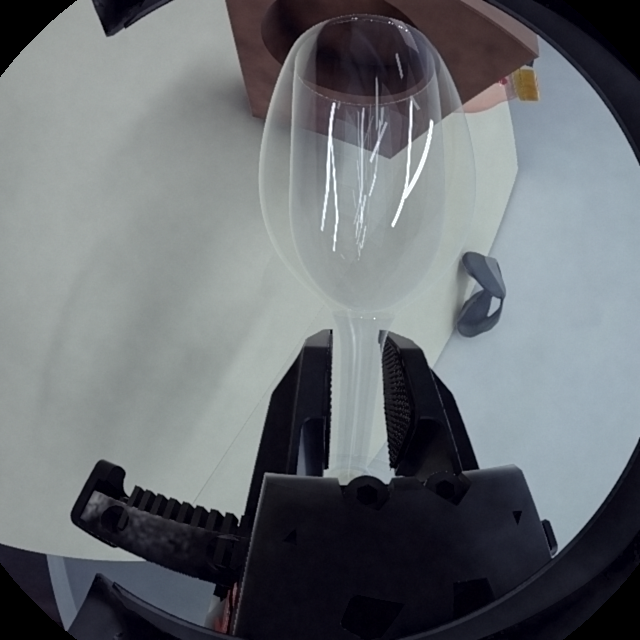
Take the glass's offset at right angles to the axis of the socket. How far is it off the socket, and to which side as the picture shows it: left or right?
11 mm to the right

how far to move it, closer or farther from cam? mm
farther, 3 mm

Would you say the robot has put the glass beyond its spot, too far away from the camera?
No

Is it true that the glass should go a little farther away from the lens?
Yes

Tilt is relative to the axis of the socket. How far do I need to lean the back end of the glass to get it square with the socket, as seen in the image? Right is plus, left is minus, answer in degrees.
-14°

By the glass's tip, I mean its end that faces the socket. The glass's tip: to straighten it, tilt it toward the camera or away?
Toward, by 6°.

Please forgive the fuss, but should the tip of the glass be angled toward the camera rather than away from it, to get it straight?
Yes

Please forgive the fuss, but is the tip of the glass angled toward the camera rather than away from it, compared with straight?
No
